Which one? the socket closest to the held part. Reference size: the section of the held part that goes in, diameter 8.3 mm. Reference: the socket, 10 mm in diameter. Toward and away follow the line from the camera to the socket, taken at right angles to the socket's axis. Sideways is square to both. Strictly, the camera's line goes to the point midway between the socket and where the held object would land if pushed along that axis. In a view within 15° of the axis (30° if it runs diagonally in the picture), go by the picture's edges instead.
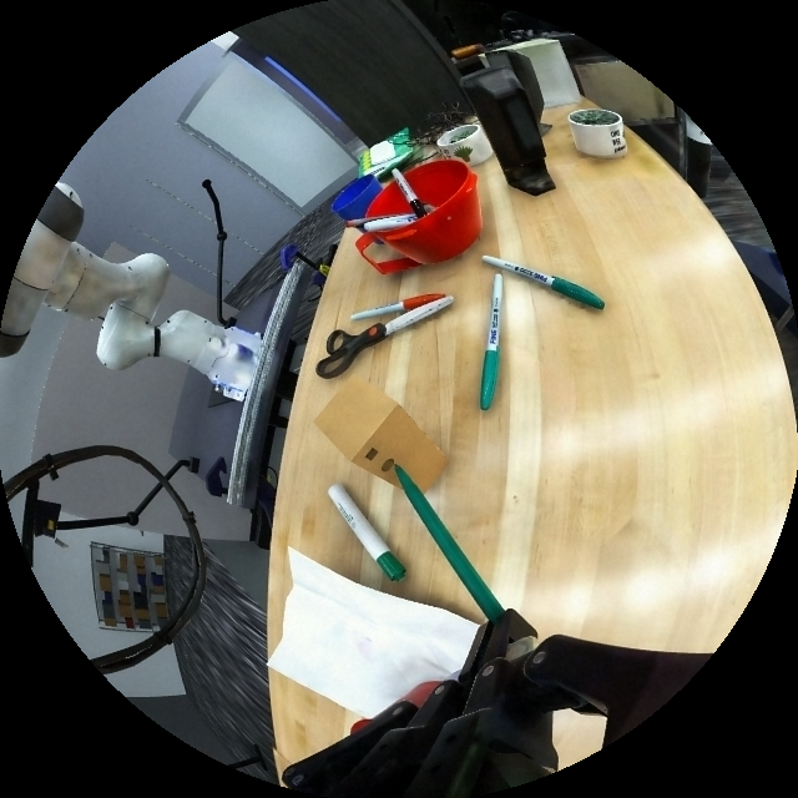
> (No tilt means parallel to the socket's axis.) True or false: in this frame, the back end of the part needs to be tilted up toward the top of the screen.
True

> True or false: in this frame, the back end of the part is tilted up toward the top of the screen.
False

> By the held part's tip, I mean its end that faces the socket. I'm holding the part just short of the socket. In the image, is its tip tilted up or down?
Up

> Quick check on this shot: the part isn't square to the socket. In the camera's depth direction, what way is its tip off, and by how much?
Away from the camera, 7°

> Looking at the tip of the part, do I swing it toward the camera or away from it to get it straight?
Toward

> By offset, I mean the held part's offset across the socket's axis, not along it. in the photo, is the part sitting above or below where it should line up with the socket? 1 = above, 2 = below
1

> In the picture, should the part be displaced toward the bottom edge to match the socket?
Yes
